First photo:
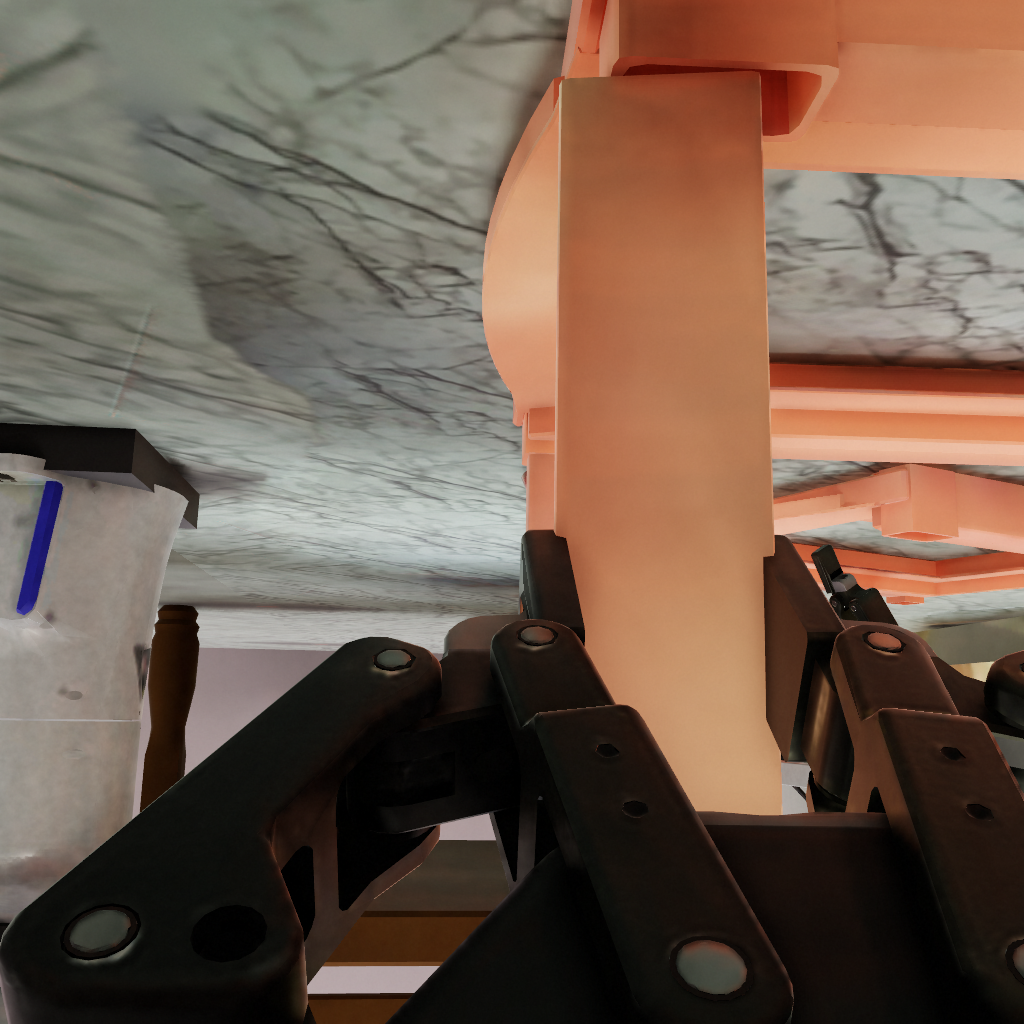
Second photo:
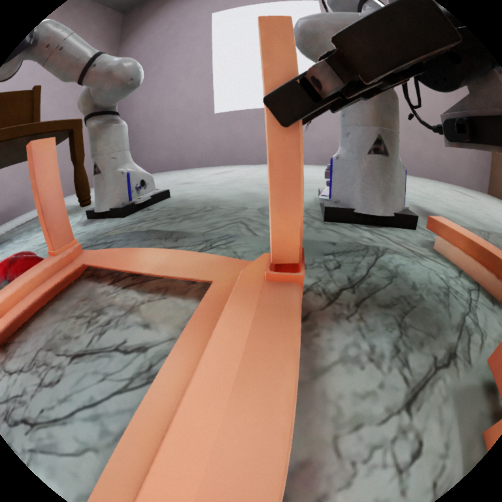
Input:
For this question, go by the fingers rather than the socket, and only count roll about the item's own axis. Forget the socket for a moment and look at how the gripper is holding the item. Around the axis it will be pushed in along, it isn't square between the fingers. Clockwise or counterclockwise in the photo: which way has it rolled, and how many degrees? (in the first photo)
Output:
counterclockwise, 8 degrees

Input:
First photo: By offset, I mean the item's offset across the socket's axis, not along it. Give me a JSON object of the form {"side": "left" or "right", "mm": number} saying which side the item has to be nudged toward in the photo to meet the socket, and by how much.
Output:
{"side": "right", "mm": 10.5}

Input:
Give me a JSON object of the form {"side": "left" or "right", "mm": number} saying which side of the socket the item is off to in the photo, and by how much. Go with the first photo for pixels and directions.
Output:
{"side": "left", "mm": 10.5}

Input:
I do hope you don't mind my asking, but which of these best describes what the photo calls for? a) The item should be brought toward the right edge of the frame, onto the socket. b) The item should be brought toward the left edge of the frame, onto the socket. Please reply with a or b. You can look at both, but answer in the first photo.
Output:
a

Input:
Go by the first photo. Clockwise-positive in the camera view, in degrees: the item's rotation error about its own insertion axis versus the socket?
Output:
-8°

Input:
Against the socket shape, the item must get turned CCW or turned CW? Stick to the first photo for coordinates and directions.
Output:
CW

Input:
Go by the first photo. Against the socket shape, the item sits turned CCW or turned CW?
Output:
CCW
